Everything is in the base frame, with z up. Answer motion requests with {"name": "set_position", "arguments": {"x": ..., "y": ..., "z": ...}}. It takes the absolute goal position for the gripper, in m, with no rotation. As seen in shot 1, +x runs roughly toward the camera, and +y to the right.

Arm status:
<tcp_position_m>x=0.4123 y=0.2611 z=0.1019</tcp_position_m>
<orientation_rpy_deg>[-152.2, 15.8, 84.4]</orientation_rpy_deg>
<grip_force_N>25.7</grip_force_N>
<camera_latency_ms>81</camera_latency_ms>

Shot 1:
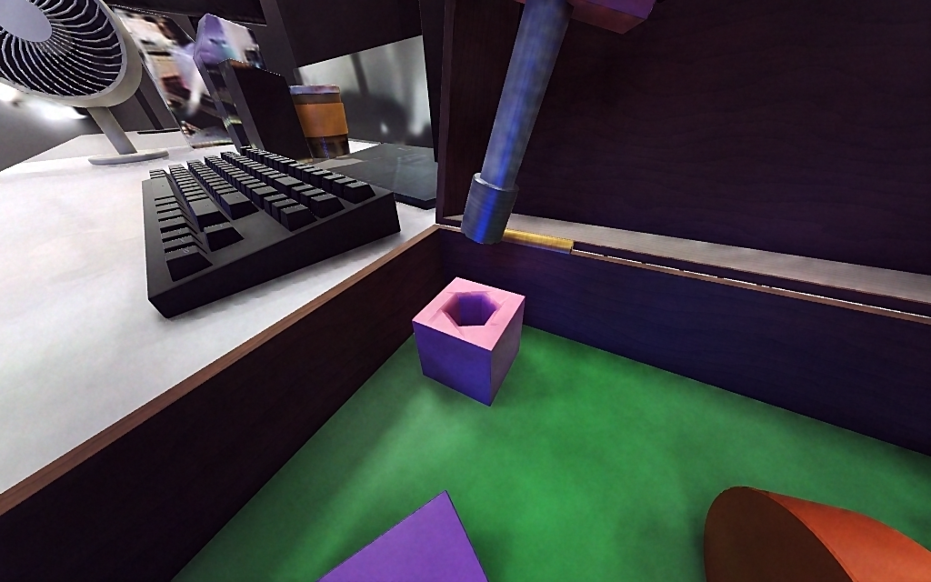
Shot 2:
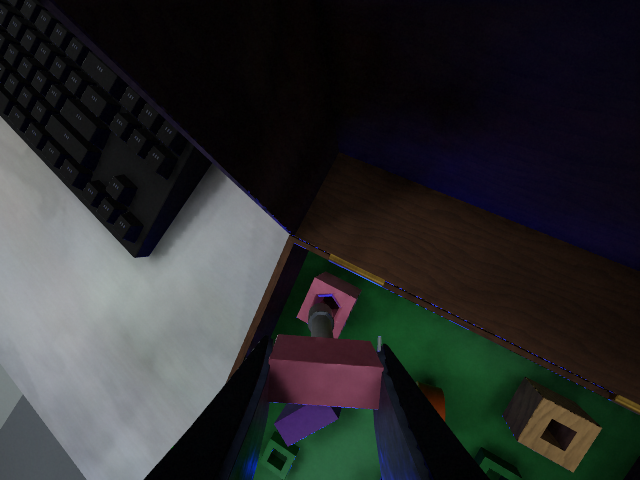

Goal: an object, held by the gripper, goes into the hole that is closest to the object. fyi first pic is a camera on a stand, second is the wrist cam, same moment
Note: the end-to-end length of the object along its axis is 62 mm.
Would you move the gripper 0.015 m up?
{"name": "set_position", "arguments": {"x": 0.4123, "y": 0.2611, "z": 0.1169}}

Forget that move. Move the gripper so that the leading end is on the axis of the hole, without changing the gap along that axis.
{"name": "set_position", "arguments": {"x": 0.4155, "y": 0.2580, "z": 0.1019}}

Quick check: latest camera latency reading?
81 ms
